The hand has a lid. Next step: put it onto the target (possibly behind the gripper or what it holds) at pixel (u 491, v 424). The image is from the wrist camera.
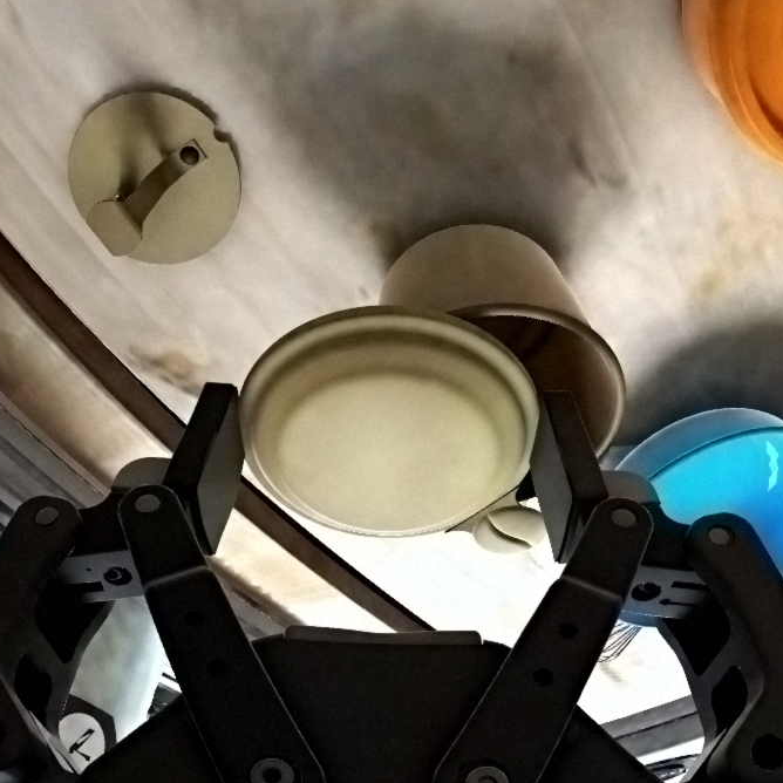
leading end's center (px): (388, 436)
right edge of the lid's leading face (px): (540, 422)
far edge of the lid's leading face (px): (402, 531)
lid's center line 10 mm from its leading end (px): (388, 465)
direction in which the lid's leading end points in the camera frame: [0.00, -0.50, 0.87]
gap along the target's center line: 3.5 mm
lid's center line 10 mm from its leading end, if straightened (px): (388, 467)
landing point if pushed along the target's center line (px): (388, 426)
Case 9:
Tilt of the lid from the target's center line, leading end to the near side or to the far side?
far side
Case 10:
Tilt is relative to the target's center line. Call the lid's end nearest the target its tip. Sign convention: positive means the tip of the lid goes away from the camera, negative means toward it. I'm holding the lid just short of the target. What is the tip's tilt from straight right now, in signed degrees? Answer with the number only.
4
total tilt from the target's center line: 4 deg
